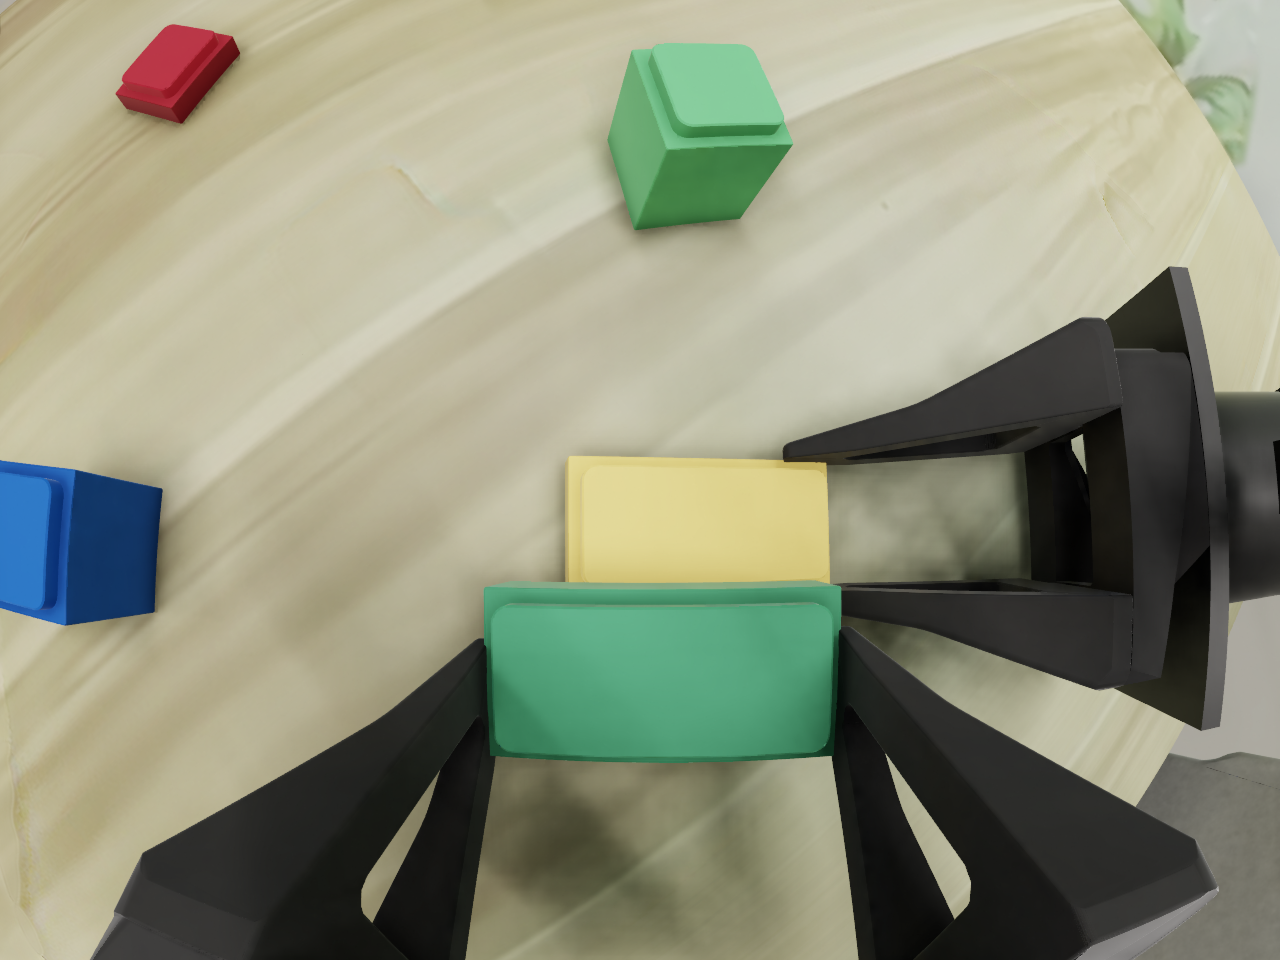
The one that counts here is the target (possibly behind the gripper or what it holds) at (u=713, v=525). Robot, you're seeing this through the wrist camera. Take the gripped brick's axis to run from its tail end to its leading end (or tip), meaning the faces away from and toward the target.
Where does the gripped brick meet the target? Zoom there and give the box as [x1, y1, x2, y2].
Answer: [370, 240, 960, 830]
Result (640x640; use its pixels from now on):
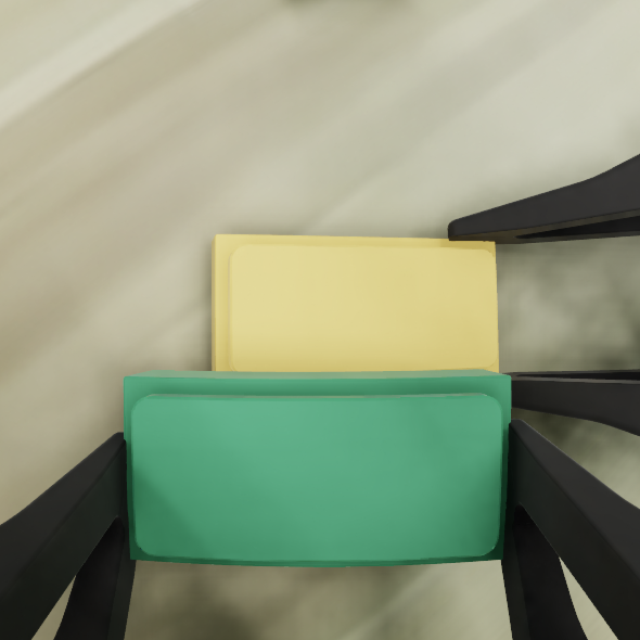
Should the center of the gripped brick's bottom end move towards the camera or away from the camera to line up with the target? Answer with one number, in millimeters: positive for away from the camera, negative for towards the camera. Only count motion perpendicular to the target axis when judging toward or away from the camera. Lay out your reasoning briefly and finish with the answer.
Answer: Leading end at x=317, y=454, target at x=372, y=309
Gap along the axis ≈ 8.4 mm
Pushed straight on, it lands at x=307, y=447
Its miss has a component of 34.0 px towards the camera
Scale that way ≈ 4.75 px/mm
Offset = 34.0 / 4.75 = 7.2 mm
=> 7.2
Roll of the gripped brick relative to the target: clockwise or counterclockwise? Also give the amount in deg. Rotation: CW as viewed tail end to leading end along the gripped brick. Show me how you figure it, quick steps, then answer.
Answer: Across its leading end, its midline runs from x=151, y=450 to x=482, y=450
Matched to the target, that would run from x=151, y=452 to x=482, y=448
So it's rolled about 1° clockwise
=> clockwise, 1 deg
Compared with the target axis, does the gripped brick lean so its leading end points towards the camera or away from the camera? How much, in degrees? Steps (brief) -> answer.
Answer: Leading end at x=317, y=454
20 mm back along its center line: x=317, y=477
If it were straight, that would be at x=345, y=475
The difference has a component of 26.6 px towards the camera
At about 5.98 px/mm, that's 26.6 / 5.98 = 4.4 mm
Its tail end leans asin(4.4 / 20) = 13° that way, so its leading end points away from the camera
=> away, 13 deg
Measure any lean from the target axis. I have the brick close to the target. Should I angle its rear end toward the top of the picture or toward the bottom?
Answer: Top
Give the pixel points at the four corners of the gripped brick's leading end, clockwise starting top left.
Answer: x=150, y=369, x=483, y=368, x=480, y=528, x=153, y=528
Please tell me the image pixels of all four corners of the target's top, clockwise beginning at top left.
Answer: x=229, y=242, x=496, y=247, x=499, y=369, x=229, y=378
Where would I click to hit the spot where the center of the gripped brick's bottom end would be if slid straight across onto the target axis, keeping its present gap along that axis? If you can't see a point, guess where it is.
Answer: x=386, y=307
